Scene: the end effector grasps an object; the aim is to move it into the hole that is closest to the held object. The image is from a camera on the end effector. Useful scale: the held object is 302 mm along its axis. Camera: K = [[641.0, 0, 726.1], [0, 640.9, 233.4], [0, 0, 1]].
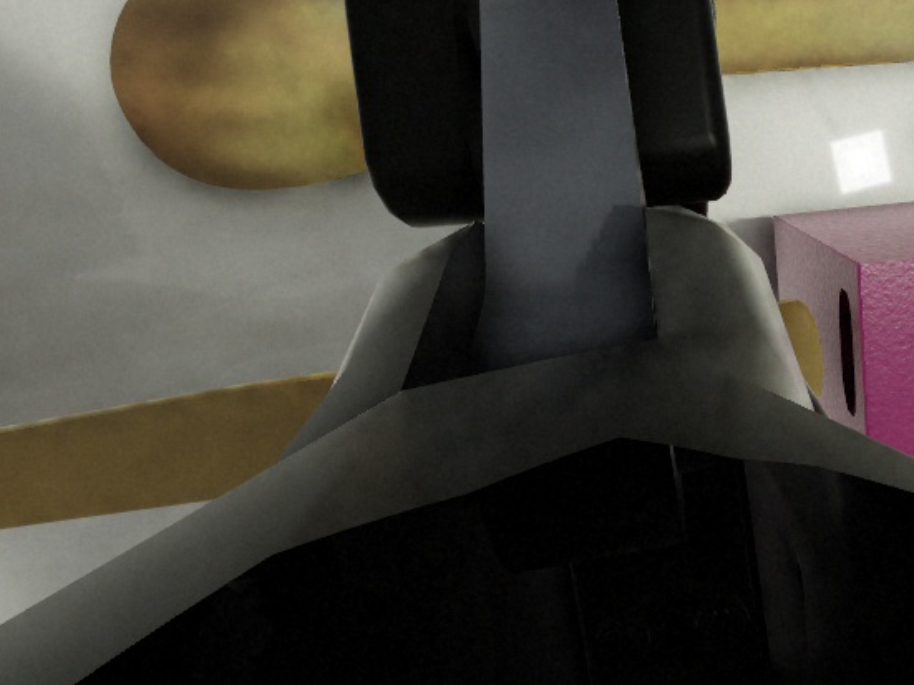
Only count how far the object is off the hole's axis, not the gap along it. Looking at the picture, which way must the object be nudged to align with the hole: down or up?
Down
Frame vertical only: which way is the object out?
Toward the top
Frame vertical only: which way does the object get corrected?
Toward the bottom
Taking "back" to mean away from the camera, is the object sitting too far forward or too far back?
too far back
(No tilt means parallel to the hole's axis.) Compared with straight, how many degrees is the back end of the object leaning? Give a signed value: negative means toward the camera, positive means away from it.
+2°
